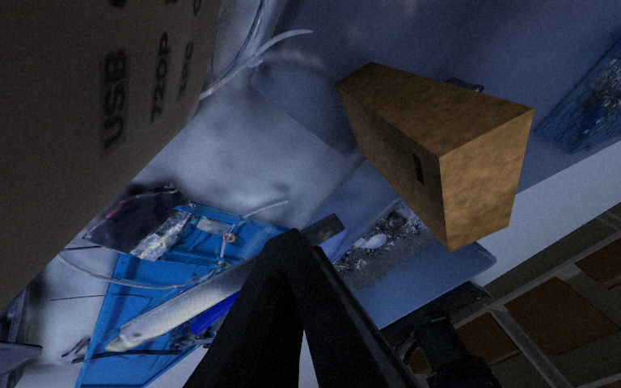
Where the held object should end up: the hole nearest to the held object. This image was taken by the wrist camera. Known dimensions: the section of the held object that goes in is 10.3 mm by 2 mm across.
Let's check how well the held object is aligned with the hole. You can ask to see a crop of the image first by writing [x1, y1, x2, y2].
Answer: [280, 120, 440, 280]
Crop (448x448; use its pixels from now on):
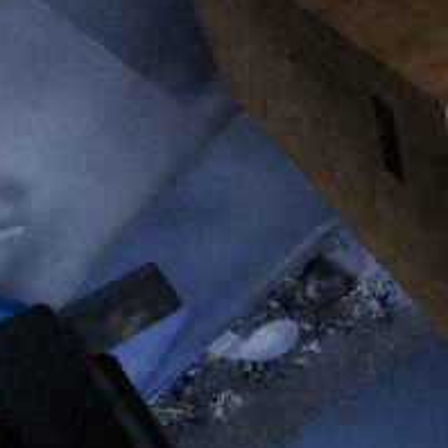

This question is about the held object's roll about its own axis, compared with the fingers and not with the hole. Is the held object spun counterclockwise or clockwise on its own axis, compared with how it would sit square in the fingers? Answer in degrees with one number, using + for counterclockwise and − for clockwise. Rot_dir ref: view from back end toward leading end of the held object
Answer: 0

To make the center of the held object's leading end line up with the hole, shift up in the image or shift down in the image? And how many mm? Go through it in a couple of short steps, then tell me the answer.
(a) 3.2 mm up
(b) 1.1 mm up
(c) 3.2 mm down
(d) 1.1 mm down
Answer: Leading end at (170, 283), hole at (388, 142)
Gap along the axis ≈ 30.6 mm
Pushed straight in, it lands at (392, 170)
Its miss has a component of 26.8 px down in the image
Scale that way ≈ 8.46 px/mm
Offset = 26.8 / 8.46 = 3.2 mm
Final answer: a

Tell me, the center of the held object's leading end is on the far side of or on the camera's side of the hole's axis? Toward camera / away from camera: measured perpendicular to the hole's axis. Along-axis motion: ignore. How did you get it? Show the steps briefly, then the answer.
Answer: Leading end at (170, 283), hole at (388, 142)
Gap along the axis ≈ 30.6 mm
Pushed straight in, it lands at (392, 170)
Its miss has a component of 11.6 px away from the camera
Scale that way ≈ 2.87 px/mm
Offset = 11.6 / 2.87 = 4.0 mm
Final answer: Far side

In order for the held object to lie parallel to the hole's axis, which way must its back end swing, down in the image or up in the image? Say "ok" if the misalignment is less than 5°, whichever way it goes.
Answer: ok

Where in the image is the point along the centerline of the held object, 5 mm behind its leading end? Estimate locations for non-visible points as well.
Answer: (136, 301)

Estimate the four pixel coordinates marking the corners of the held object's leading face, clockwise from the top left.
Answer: (153, 256), (181, 297), (186, 308), (158, 267)
